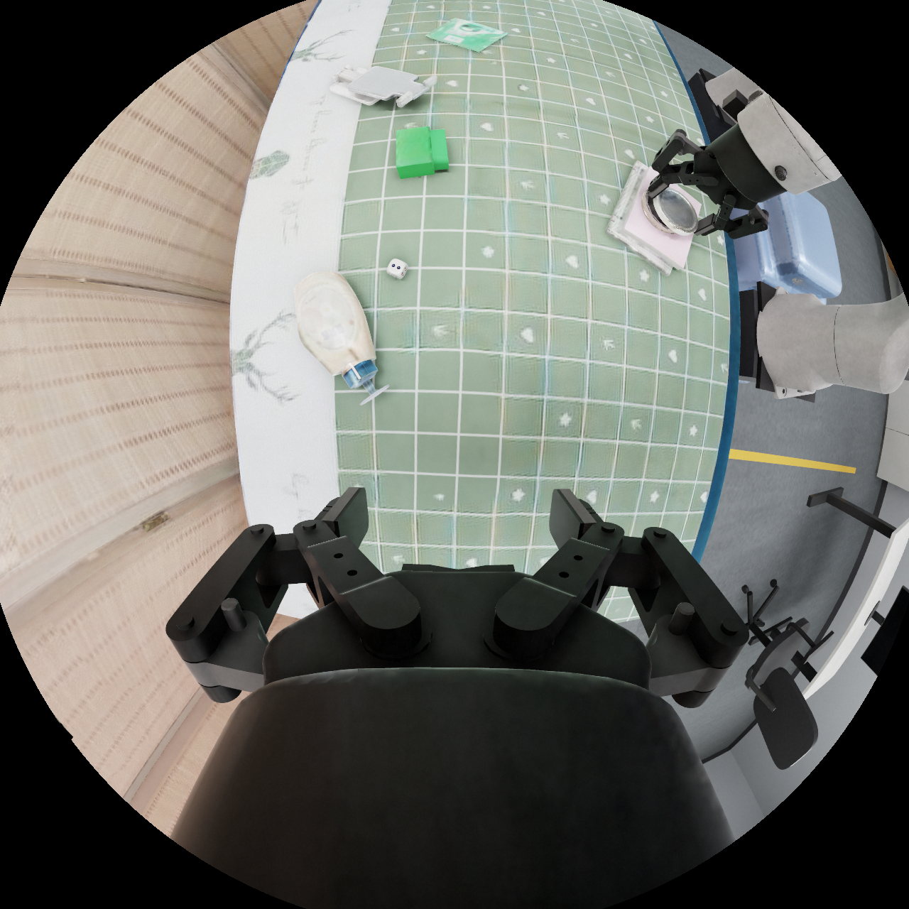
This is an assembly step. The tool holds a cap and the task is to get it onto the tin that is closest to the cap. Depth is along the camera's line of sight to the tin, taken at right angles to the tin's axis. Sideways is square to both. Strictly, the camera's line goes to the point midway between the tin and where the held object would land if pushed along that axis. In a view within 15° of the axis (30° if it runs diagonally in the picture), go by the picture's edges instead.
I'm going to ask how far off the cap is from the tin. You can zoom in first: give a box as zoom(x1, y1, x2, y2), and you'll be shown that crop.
zoom(620, 160, 720, 260)
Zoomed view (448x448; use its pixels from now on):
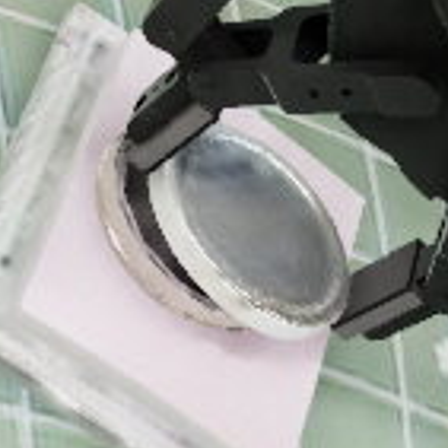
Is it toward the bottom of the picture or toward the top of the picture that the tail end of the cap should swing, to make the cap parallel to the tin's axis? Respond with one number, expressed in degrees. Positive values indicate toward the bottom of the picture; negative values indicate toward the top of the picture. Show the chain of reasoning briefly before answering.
Leading end at x=244, y=233
10 mm back along its center line: x=265, y=220
If it were straight, that would be at x=264, y=222
The difference has a component of 1.1 px toward the top of the picture
At about 3.73 px/mm, that's 1.1 / 3.73 = 0.3 mm
Its tail end leans asin(0.3 / 10) = 2° that way, so its leading end points toward the bottom of the picture
Answer: 2
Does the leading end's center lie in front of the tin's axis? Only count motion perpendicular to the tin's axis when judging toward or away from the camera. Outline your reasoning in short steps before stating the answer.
Leading end at x=244, y=233, tin at x=209, y=217
Gap along the axis ≈ 4.3 mm
Pushed straight on, it lands at x=236, y=239
Its miss has a component of 8.0 px away from the viewer
Scale that way ≈ 2.21 px/mm
Offset = 8.0 / 2.21 = 3.6 mm
Answer: No
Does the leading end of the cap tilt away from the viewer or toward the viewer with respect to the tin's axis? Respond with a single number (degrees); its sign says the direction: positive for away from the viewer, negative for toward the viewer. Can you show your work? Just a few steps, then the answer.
If it were straight, the cap would be seen about 46° from end-on
It's seen about 51° from end-on
Its tail end leans 51 - 46 = 5° away from the viewer, so its leading end points toward the viewer
Answer: -5
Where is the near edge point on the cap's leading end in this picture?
x=186, y=271
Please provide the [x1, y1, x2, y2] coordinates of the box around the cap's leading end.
[147, 134, 333, 339]
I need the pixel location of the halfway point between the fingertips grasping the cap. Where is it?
x=246, y=229
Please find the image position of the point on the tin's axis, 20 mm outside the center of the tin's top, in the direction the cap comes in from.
x=248, y=192
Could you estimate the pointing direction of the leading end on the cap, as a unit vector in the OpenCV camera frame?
[-0.04, -0.18, 0.98]
